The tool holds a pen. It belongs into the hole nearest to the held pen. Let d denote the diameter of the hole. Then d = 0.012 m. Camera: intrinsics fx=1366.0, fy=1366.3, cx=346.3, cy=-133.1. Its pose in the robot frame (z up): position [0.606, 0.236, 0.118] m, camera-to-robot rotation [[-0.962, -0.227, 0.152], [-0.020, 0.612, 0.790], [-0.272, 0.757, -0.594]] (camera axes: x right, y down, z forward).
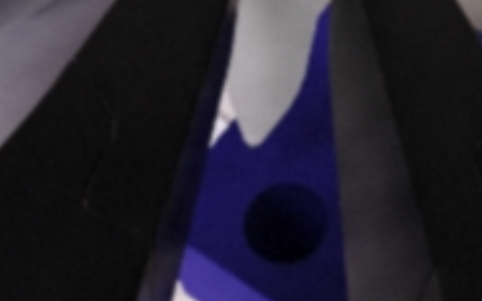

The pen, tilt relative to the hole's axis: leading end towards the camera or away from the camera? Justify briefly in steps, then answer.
Leading end at (251, 146)
30 mm back along its center line: (270, 34)
If it were straight, that would be at (212, 28)
The difference has a component of 19.9 px towards the camera
At about 6.78 px/mm, that's 19.9 / 6.78 = 2.9 mm
Its tail end leans asin(2.9 / 30) = 6° that way, so its leading end points away from the camera
Answer: away

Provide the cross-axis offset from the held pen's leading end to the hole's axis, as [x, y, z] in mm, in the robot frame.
[-5.6, -0.8, 6.2]

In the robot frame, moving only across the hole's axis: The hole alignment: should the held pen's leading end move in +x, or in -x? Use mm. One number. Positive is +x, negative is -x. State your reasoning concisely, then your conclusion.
Move right ≈ 1.2 mm, along [-0.82, -0.11, -0.57]
Move away from the camera ≈ -8.3 mm, along [0.56, 0.07, -0.82]
x: 1.2 × -0.82 + -8.3 × 0.56 = -5.6 mm
Answer: -5.6

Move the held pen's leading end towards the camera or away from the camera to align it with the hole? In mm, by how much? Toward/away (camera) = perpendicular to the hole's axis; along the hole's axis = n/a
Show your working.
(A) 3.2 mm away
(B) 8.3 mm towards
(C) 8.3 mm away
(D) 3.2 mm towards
Leading end at (251, 146), hole at (285, 222)
Gap along the axis ≈ 8.3 mm
Pushed straight in, it lands at (261, 174)
Its miss has a component of 53.2 px away from the camera
Scale that way ≈ 6.39 px/mm
Offset = 53.2 / 6.39 = 8.3 mm
Answer: B

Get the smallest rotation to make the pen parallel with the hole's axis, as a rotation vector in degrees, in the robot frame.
[-2, 0, 13]

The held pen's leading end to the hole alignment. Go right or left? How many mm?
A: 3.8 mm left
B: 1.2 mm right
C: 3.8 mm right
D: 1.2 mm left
B

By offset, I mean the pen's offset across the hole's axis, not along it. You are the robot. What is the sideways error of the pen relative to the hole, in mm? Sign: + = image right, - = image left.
-1.2 mm

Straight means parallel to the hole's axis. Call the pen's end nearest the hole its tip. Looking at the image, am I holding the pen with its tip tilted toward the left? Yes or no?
Yes

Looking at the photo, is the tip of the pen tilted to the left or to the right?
To the left.

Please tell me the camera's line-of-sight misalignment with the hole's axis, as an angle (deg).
27 deg

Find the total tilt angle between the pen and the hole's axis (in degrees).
14 deg
